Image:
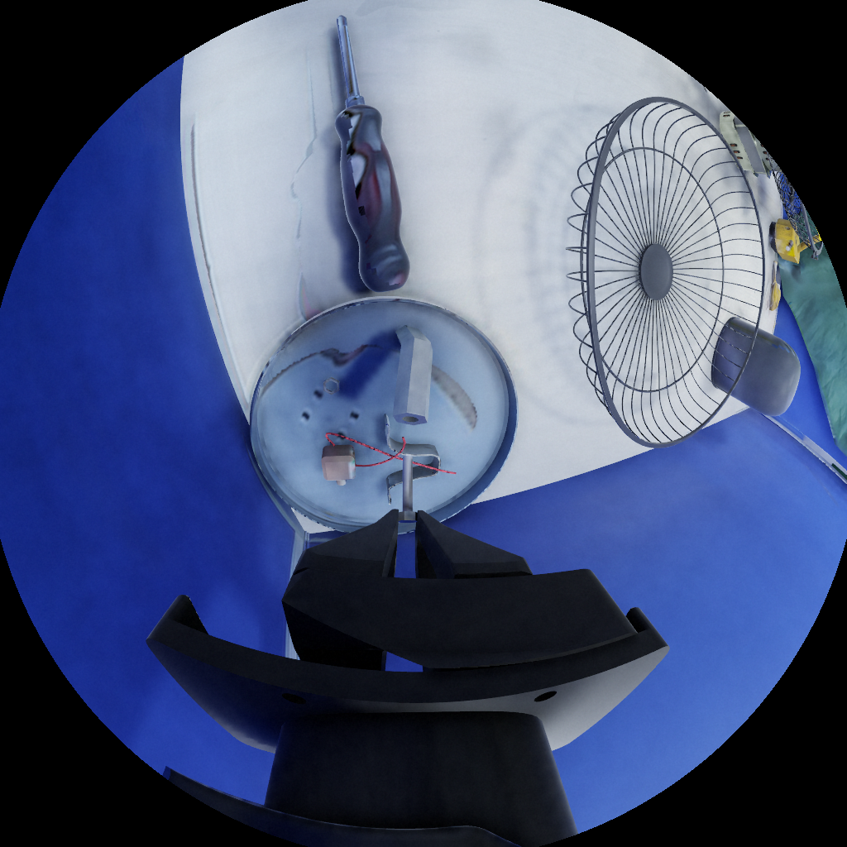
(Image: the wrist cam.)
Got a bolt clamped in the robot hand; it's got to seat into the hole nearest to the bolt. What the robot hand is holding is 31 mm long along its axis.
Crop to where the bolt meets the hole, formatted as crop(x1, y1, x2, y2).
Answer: crop(310, 370, 470, 530)
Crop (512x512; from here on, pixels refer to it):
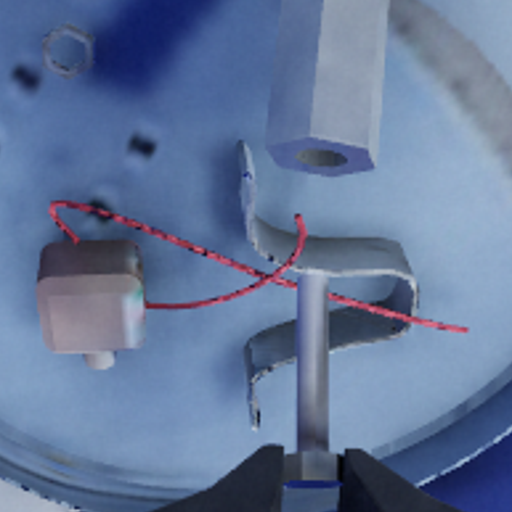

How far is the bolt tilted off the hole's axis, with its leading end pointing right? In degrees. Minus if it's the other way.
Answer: -5

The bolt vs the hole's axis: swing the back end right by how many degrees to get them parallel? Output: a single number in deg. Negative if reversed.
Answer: -5

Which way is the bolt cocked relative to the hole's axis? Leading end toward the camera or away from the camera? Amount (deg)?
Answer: 7° away

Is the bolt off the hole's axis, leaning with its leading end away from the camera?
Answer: Yes
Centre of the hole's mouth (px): [321, 158]
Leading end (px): [312, 279]
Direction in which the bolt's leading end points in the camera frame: [-0.02, -0.90, 0.44]
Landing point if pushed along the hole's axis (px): [323, 158]
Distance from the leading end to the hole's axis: 0 mm
